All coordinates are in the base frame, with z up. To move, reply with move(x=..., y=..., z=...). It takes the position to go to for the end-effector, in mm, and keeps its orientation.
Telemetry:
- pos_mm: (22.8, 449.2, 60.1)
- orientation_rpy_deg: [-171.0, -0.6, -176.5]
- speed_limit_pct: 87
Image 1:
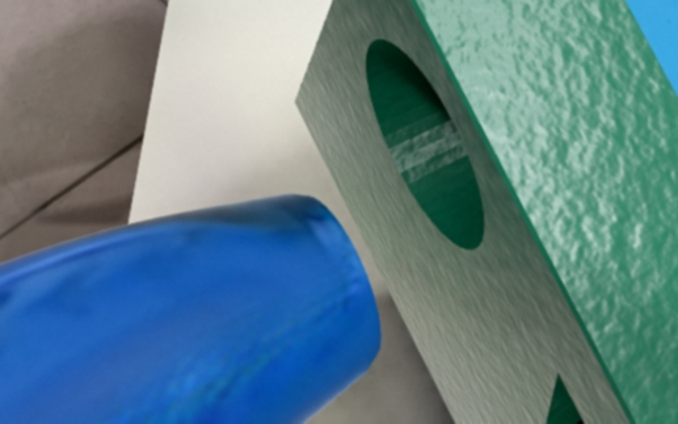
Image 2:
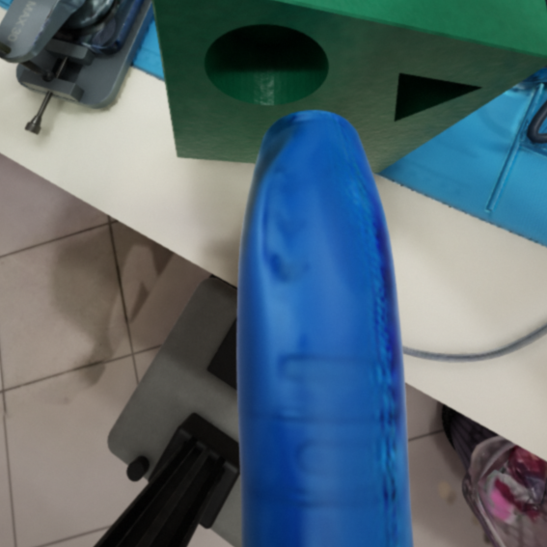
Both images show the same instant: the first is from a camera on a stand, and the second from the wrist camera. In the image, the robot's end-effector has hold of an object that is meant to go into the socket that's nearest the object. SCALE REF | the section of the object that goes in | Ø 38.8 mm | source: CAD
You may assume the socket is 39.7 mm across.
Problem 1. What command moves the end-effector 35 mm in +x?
move(x=57.8, y=449.2, z=60.1)
